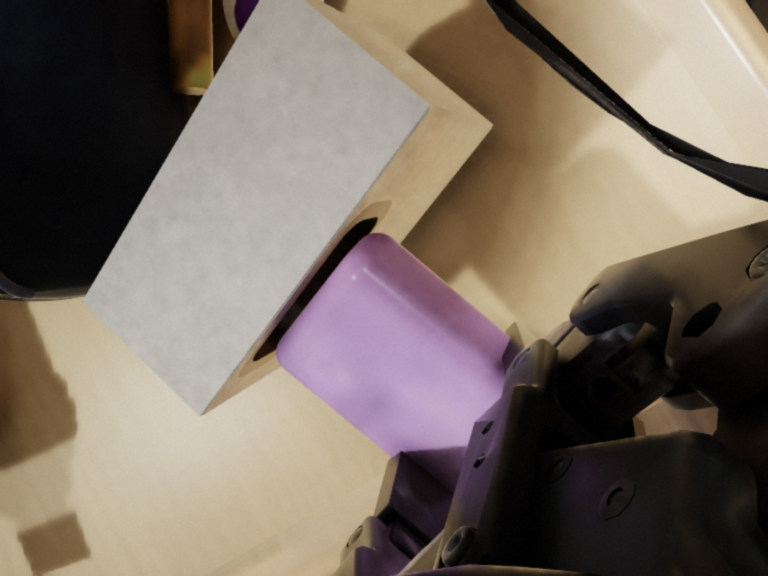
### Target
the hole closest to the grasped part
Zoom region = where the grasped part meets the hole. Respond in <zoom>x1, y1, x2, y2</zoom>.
<zoom>120, 70, 550, 500</zoom>
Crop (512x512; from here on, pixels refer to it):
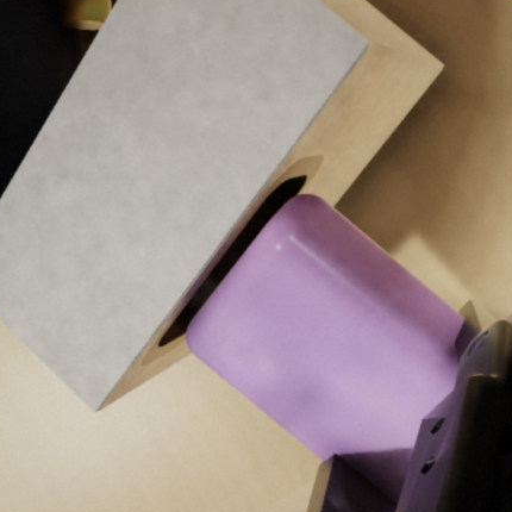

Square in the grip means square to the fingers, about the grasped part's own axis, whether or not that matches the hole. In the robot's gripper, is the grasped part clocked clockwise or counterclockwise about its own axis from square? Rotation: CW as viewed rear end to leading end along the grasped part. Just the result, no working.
counterclockwise

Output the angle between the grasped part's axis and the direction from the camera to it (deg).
88°

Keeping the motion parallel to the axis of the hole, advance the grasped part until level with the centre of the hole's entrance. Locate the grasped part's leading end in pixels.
(226, 256)

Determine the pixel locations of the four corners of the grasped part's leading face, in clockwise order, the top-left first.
(301, 183), (210, 300), (176, 337), (268, 219)

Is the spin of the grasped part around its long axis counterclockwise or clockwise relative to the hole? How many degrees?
counterclockwise, 20°

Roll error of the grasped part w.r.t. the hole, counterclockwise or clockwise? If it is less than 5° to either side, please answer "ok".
counterclockwise

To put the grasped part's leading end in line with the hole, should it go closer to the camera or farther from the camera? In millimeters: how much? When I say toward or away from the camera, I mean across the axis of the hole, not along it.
farther, 9.1 mm

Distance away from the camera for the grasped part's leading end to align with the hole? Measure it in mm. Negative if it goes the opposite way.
+9.1

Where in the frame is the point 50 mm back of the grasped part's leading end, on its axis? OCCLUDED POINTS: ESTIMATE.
(407, 407)

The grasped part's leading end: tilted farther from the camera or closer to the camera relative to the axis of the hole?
closer

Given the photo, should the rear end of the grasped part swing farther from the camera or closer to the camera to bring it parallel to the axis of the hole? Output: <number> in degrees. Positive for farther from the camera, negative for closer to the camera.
-10

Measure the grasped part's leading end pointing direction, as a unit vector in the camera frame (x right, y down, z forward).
[-0.77, -0.64, -0.04]

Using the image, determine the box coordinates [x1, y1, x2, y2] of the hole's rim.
[149, 172, 313, 353]

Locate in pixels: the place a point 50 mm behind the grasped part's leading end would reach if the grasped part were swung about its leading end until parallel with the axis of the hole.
(406, 419)

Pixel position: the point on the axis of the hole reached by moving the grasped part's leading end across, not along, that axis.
(241, 270)

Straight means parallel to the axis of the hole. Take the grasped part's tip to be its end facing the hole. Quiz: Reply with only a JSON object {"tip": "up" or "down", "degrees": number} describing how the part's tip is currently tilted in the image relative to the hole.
{"tip": "down", "degrees": 3}

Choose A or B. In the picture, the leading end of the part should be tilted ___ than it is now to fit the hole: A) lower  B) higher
B

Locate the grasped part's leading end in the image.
(235, 264)

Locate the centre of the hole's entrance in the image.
(232, 262)
